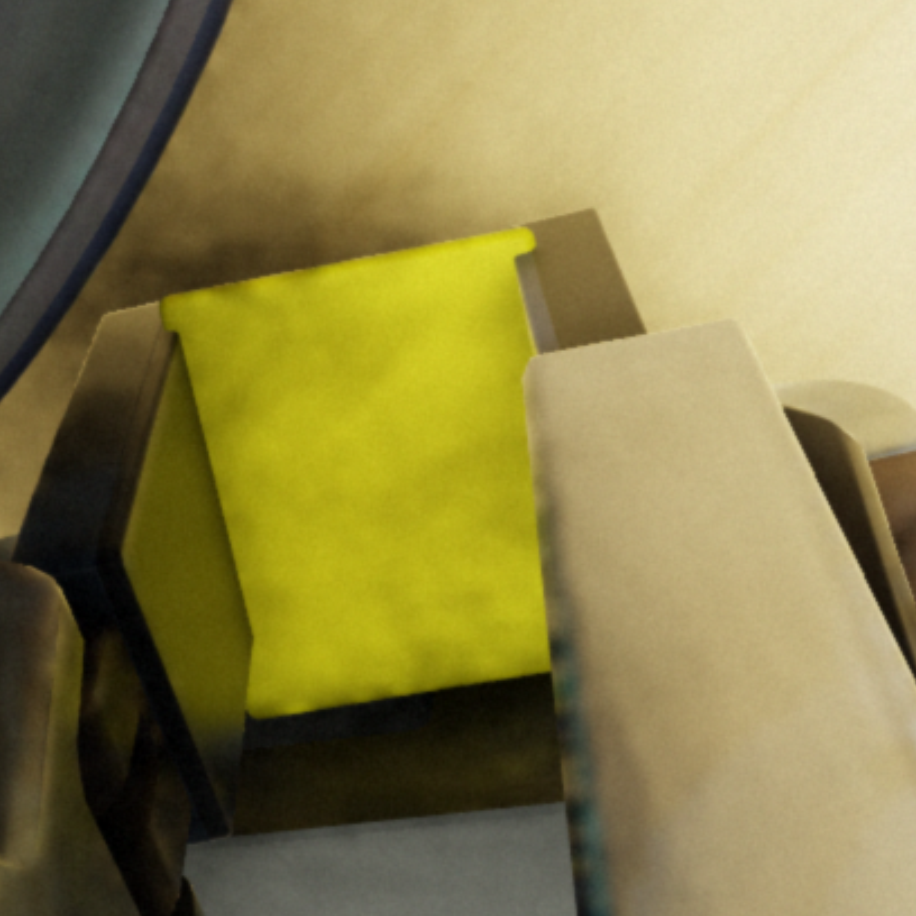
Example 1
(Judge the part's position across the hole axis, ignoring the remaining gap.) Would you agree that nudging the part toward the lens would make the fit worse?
Yes
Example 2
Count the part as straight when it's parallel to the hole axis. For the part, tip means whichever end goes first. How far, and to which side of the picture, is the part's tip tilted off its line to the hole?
3.0° to the left
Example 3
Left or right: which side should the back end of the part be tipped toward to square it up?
Left
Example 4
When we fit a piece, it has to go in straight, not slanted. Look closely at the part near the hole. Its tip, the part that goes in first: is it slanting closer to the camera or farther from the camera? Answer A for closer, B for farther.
A
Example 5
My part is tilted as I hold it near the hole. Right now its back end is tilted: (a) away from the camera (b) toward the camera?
a
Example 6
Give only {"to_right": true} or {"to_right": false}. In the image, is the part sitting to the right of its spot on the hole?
{"to_right": true}
